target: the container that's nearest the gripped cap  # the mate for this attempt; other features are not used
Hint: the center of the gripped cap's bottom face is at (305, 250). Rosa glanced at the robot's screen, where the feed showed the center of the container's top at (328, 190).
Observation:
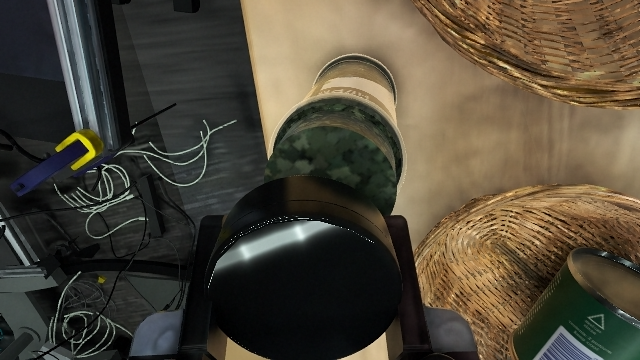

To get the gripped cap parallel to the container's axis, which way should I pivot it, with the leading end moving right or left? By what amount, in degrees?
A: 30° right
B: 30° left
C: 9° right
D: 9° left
C

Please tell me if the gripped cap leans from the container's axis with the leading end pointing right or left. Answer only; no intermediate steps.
Left

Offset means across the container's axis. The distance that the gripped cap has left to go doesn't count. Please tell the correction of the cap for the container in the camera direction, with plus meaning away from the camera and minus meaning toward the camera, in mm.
-14.3 mm

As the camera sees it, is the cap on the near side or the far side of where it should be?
the far side

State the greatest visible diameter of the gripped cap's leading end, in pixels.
170

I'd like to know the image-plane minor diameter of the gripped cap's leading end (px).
137

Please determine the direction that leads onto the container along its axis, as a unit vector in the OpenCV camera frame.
[0.15, -0.44, 0.89]

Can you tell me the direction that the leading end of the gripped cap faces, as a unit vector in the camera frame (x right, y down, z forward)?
[-0.01, -0.45, 0.90]

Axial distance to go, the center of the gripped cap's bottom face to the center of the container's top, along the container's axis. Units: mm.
13.5 mm

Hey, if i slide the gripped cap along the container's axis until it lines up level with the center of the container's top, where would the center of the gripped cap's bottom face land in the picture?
(313, 225)

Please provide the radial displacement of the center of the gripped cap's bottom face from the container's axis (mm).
14.4
